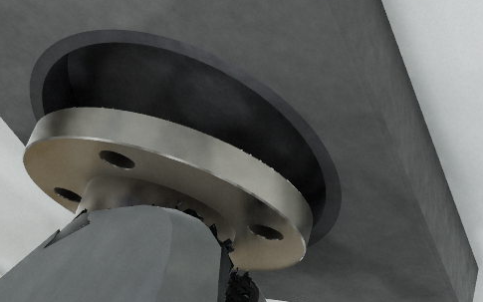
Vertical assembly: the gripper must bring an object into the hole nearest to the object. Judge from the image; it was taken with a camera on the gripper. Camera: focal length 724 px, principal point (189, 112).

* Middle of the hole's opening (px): (176, 157)
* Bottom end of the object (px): (170, 183)
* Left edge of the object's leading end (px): (34, 132)
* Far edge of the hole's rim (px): (145, 219)
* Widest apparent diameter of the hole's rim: 308 px
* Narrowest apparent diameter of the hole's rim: 166 px
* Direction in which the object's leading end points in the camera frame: [0.31, -0.85, 0.44]
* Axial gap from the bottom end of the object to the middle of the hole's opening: 7 mm
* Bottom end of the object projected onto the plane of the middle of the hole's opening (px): (184, 157)

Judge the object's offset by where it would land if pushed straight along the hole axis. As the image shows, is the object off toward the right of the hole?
Yes

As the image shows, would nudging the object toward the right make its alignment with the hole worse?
Yes

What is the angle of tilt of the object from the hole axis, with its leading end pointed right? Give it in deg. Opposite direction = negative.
-7

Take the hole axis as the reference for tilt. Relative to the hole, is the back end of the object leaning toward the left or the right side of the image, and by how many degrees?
Toward the right side, 7 degrees

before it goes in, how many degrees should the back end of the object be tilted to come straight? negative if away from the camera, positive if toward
+10°

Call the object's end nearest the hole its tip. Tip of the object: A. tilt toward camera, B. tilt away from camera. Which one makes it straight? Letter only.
B

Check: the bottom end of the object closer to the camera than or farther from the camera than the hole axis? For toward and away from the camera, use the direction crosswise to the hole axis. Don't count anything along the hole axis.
Closer
